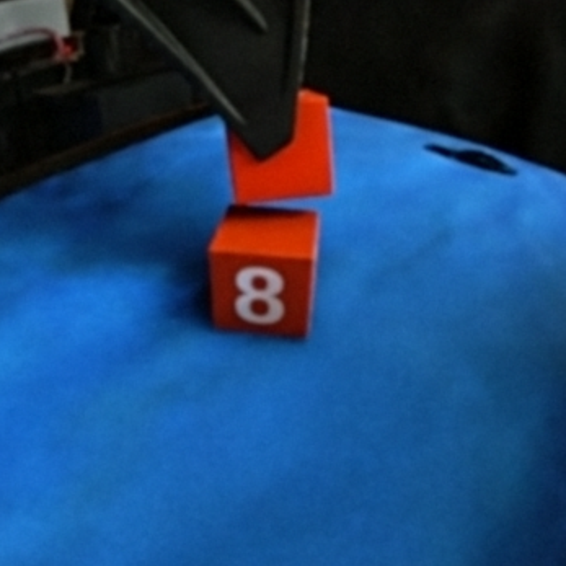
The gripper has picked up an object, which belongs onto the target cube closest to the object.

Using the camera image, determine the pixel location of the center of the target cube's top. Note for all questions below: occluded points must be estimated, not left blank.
(267, 227)
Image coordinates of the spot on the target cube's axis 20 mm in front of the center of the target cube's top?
(267, 164)
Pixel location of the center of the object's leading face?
(279, 188)
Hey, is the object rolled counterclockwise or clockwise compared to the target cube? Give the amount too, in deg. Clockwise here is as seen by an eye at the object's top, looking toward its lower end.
counterclockwise, 14°
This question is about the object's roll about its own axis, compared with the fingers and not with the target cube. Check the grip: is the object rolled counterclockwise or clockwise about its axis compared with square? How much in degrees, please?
counterclockwise, 11°
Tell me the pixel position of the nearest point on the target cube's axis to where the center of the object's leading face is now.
(267, 210)
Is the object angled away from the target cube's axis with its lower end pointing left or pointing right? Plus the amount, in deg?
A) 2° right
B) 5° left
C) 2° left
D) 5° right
D
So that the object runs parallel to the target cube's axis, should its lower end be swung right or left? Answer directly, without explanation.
left
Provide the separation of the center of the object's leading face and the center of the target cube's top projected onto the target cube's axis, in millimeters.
5.5 mm
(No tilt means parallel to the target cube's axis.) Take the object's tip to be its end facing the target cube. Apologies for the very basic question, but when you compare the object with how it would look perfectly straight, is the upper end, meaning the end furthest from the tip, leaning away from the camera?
Yes
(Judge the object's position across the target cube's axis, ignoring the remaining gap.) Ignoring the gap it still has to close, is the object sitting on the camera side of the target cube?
No
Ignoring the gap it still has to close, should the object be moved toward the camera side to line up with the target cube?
Yes
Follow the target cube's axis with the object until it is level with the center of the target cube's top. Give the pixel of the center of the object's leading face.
(278, 203)
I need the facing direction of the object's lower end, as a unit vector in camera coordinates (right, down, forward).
[0.14, 0.86, 0.48]
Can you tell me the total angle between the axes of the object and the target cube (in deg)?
10°
